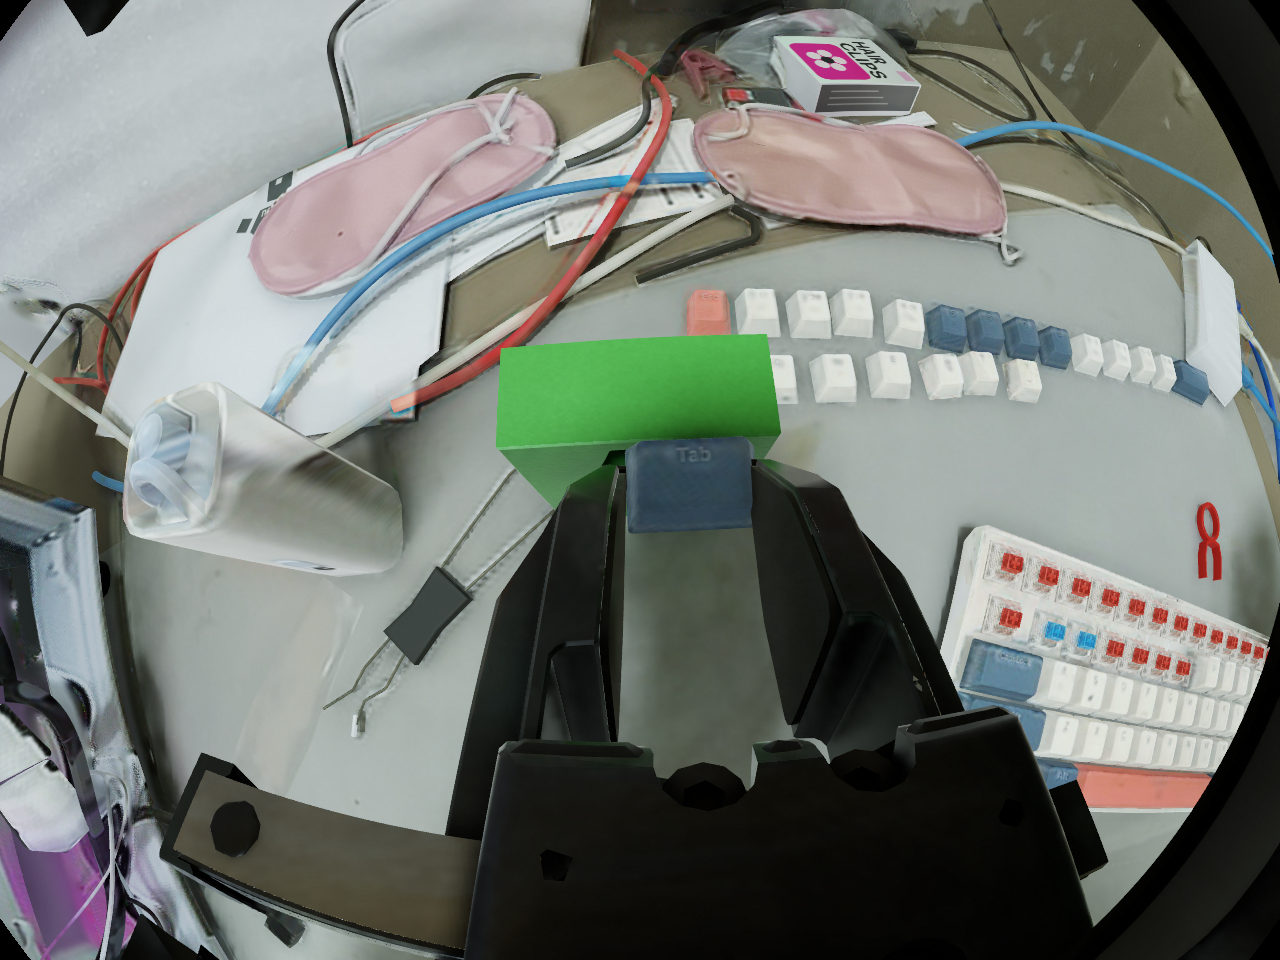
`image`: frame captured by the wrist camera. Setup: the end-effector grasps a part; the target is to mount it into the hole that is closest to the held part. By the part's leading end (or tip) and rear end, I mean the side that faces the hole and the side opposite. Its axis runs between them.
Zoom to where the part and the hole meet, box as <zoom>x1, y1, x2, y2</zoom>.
<zoom>500, 260, 890, 650</zoom>
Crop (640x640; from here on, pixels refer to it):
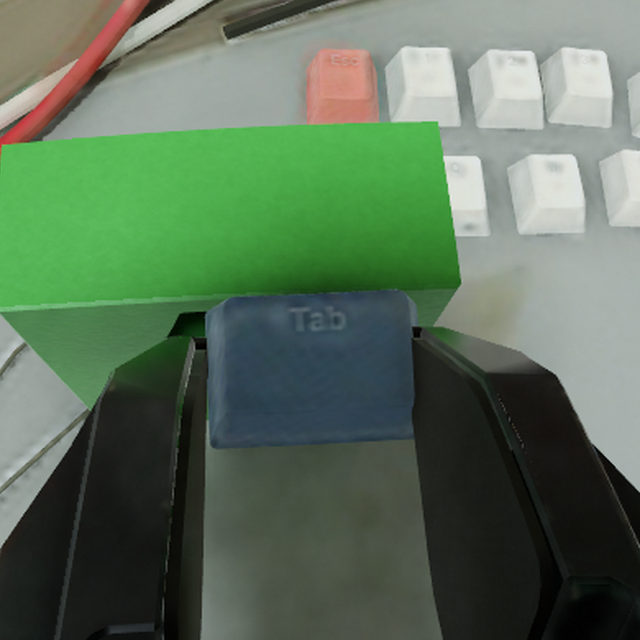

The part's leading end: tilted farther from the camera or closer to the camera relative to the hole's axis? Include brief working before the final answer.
If it were straight, the part would be seen about 72° from end-on
It's seen about 75° from end-on
Its rear end leans 75 - 72 = 3° farther from the camera, so its leading end points closer to the camera
Final answer: Closer

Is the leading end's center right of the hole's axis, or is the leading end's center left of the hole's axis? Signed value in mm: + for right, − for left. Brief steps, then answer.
Leading end at (313, 296), hole at (271, 321)
Gap along the axis ≈ 1.1 mm
Pushed straight in, it lands at (312, 287)
Its miss has a component of 43.5 px right
Scale that way ≈ 7.5 px/mm
Offset = 43.5 / 7.5 = 5.8 mm
Final answer: +5.8

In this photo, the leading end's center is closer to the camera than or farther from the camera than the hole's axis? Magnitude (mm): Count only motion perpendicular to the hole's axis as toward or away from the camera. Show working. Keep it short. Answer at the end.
Leading end at (313, 296), hole at (271, 321)
Gap along the axis ≈ 1.1 mm
Pushed straight in, it lands at (312, 287)
Its miss has a component of 31.0 px closer to the camera
Scale that way ≈ 2.29 px/mm
Offset = 31.0 / 2.29 = 13.5 mm
Final answer: 13.5 mm closer

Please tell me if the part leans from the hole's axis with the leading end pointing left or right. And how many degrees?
0°

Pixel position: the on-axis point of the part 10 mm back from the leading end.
(318, 374)

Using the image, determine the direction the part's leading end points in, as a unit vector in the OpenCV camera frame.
[-0.04, -0.98, 0.19]

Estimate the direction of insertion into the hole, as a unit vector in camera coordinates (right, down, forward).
[-0.04, -0.97, 0.25]

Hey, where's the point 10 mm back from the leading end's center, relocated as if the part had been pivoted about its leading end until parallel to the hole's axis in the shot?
(318, 373)
